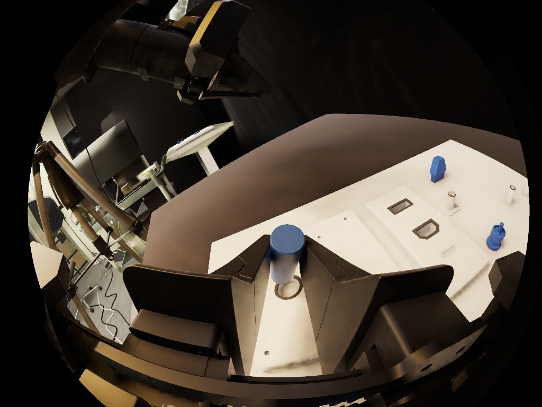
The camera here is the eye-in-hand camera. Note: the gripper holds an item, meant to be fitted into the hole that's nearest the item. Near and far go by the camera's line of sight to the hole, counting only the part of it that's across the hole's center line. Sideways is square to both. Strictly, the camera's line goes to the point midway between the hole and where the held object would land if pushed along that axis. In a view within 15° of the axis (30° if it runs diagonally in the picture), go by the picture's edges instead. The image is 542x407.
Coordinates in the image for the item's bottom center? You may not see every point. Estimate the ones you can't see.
(282,273)
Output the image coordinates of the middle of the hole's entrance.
(288,287)
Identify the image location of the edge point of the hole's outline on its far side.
(283,279)
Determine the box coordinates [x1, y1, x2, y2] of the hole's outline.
[277, 277, 299, 297]
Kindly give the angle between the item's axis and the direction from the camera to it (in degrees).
19°
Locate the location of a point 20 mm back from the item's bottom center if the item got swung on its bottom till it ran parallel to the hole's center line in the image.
(271,255)
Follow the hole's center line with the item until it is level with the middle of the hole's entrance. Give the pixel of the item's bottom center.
(290,286)
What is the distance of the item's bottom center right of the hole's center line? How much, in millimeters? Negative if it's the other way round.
1.3
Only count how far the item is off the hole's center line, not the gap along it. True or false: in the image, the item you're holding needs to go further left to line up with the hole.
True
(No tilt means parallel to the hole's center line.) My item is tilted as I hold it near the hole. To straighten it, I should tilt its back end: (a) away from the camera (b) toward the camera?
a
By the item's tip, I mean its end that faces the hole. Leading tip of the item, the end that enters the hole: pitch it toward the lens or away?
Toward the lens
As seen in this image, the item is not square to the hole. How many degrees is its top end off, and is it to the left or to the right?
12 degrees, to the right
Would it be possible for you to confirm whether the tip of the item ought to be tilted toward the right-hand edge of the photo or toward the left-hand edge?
It ought to be tilted toward the right-hand edge.
